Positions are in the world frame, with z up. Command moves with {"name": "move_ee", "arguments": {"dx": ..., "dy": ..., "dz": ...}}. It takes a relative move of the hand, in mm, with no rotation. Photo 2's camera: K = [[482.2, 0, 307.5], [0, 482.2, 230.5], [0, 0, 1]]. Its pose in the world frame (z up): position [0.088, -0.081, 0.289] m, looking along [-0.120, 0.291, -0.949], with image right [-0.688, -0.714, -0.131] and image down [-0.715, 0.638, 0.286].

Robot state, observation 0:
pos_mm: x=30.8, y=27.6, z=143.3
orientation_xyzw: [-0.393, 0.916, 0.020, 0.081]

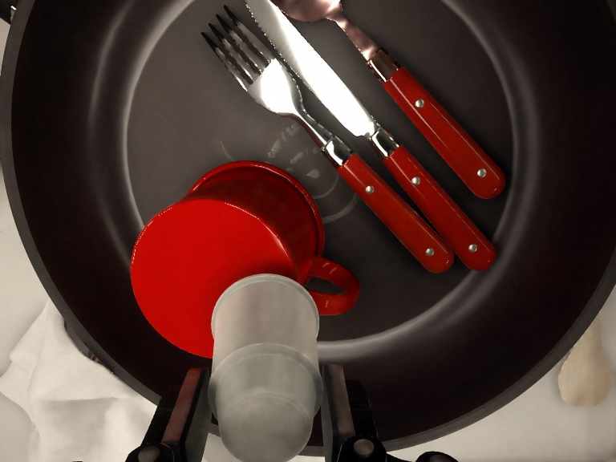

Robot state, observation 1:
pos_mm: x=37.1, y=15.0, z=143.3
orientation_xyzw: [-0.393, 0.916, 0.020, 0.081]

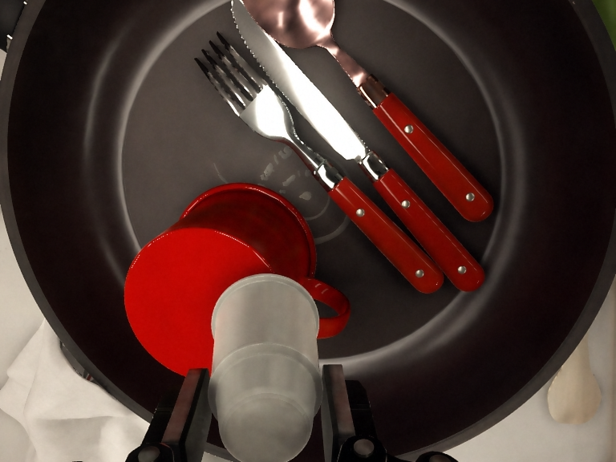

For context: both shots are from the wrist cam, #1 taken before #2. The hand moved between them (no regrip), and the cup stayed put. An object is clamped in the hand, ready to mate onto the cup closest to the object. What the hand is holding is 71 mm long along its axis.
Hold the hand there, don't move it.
{"name": "move_ee", "arguments": {"dx": 0.0, "dy": 0.0, "dz": 0.0}}
